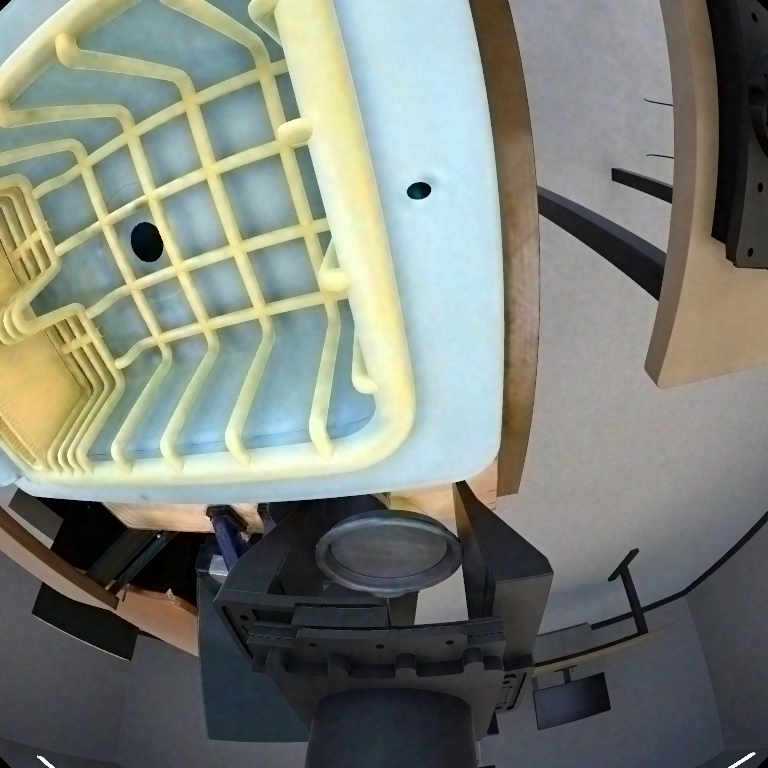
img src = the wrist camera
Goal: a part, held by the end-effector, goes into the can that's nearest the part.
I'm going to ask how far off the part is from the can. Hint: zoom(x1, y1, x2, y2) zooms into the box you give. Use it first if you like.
zoom(200, 300, 570, 670)
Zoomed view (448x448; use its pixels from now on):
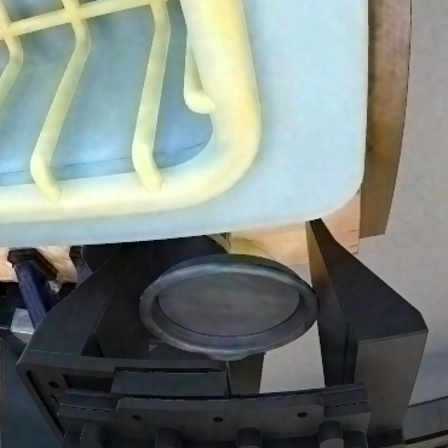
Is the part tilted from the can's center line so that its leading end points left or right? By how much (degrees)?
Right, 1°
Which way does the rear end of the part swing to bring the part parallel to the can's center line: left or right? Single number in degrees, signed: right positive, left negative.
1
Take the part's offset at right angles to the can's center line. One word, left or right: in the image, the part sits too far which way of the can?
right
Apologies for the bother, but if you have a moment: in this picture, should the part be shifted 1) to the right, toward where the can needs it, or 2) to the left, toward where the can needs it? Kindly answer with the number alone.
2
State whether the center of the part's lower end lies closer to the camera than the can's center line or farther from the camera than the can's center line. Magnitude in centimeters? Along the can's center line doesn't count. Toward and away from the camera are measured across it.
Closer, 1.05 cm
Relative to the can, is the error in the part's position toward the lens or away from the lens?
Toward the lens
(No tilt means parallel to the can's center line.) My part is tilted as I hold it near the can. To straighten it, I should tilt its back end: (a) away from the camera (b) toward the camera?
a
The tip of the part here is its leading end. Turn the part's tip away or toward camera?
toward
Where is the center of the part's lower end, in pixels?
[228, 299]
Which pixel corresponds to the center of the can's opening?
[156, 265]
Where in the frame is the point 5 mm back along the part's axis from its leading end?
[229, 310]
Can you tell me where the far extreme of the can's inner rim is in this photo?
[158, 296]
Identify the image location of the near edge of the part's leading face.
[236, 252]
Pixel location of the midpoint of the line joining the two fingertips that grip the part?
[229, 223]
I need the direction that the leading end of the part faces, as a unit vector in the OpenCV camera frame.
[0.00, -0.52, 0.85]
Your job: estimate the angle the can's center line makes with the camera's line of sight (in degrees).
60°
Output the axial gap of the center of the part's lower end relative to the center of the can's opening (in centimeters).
2.02 cm
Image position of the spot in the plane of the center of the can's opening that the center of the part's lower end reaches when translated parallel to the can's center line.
[228, 255]
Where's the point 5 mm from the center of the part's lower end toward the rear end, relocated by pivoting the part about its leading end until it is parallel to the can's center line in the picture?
[229, 311]
